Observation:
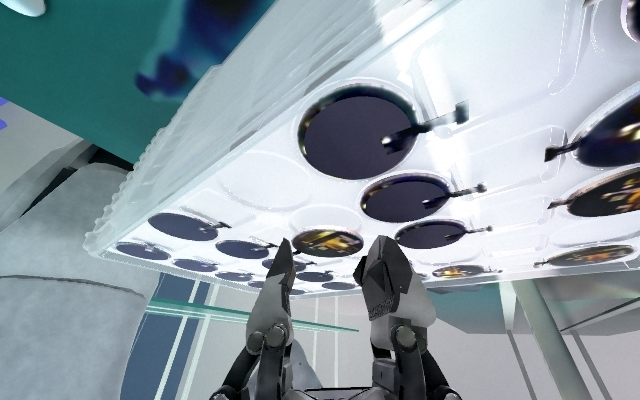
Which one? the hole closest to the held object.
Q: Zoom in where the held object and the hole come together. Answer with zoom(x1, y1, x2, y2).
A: zoom(270, 150, 410, 290)
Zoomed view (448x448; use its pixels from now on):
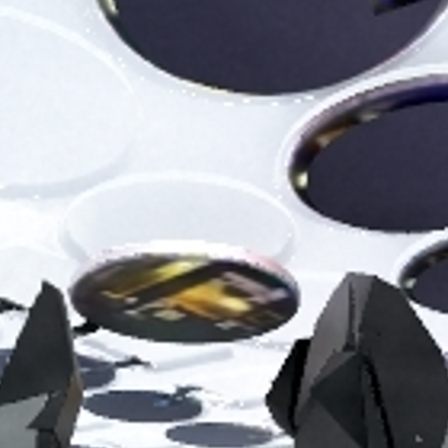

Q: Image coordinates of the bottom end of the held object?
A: (183, 291)

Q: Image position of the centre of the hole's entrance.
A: (178, 243)

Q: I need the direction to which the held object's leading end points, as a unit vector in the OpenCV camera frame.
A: [0.04, -0.83, 0.56]

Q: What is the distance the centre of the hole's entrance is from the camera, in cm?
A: 14.5 cm

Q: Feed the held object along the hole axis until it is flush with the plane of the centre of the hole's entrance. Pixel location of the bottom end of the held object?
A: (184, 246)

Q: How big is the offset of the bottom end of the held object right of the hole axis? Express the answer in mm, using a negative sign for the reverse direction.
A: 1.4

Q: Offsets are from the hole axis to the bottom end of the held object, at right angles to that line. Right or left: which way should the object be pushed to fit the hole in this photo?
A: It should be pushed to the left.
